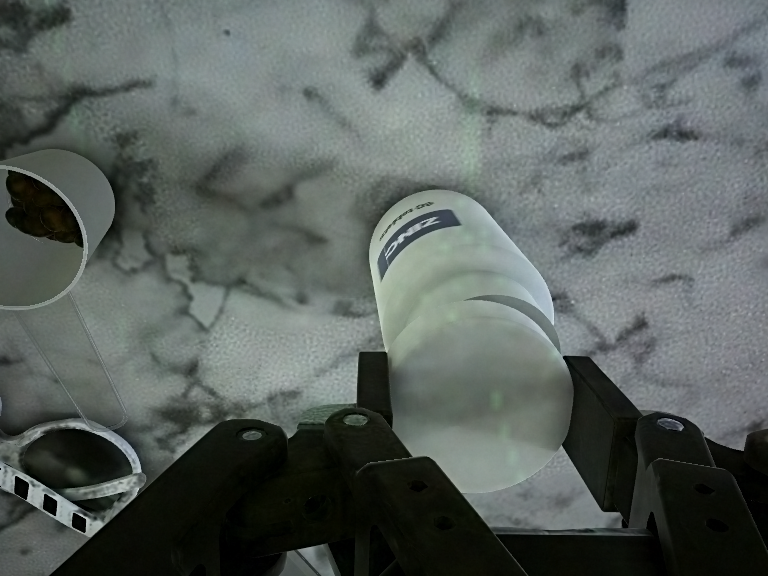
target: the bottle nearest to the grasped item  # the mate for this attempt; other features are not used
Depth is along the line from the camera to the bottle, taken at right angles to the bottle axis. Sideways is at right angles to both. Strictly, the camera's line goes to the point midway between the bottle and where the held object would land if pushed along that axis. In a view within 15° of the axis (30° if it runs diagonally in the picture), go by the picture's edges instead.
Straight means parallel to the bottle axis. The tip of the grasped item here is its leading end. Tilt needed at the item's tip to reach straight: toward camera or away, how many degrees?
Toward, 6°
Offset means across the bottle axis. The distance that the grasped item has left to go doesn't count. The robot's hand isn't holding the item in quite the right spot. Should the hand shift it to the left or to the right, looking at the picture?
It should shift it to the right.
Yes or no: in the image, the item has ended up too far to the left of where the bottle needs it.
Yes
